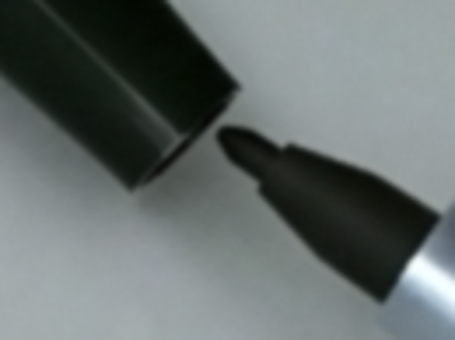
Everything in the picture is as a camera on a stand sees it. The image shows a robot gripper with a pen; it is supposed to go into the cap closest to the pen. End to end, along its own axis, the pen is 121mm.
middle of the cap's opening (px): (187, 141)
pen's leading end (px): (217, 129)
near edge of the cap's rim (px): (183, 137)
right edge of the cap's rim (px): (236, 93)
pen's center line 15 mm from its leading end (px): (340, 212)
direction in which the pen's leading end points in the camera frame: [-0.83, -0.56, 0.07]
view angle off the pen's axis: 83.5°
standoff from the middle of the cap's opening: 0.12 cm
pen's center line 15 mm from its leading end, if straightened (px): (320, 236)
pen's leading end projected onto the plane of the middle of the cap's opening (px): (208, 120)

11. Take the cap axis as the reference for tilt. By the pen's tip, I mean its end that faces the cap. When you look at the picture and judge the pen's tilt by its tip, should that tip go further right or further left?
The tip should go further right.

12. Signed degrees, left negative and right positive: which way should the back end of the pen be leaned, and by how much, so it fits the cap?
-12.1°

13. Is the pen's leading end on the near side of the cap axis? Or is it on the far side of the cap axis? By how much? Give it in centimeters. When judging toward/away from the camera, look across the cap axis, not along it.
Hard to tell from this view: probably between 0.50 cm to the near side and 1.50 cm to the far side. I'd look again from closer, or from another side.
